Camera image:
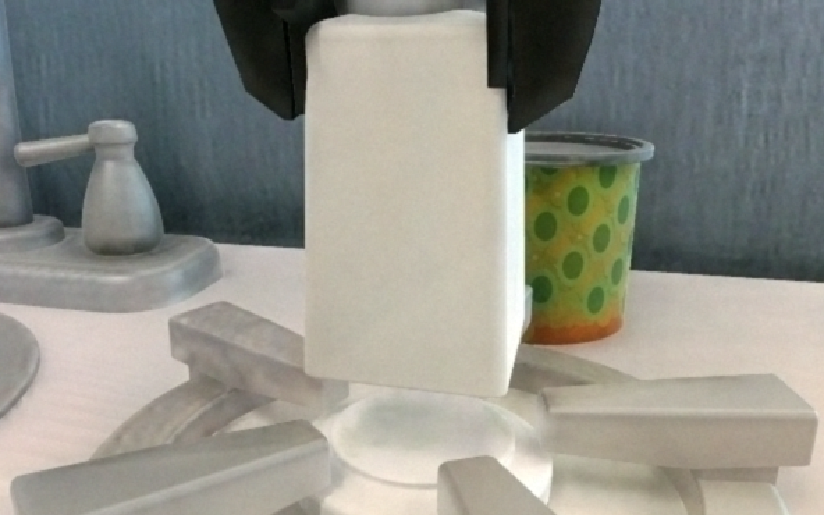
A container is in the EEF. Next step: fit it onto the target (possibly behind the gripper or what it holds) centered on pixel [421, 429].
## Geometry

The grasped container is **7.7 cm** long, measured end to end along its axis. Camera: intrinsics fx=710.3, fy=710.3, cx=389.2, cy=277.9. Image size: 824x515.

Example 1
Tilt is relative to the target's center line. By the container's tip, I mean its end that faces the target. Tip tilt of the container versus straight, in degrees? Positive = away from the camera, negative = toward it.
+4°

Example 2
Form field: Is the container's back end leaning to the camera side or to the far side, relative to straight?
The back end leans 4° to the camera side.

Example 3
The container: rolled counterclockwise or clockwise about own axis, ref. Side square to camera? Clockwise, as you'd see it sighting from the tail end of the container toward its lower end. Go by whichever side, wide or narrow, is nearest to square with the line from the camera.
clockwise

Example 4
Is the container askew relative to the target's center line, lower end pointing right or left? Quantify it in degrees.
right, 1°

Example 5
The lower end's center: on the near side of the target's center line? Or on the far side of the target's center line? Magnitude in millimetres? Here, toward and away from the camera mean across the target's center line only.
near side, 1 mm
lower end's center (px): (422, 344)
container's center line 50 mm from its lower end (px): (422, 64)
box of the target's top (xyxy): [329, 388, 513, 482]
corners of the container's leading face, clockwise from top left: (361, 301), (525, 315), (505, 402), (300, 377)
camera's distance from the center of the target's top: 14.2 cm
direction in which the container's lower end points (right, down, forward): [0.02, 0.93, 0.36]
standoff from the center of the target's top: 18 mm
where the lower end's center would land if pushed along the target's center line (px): (421, 431)
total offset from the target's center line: 1 mm
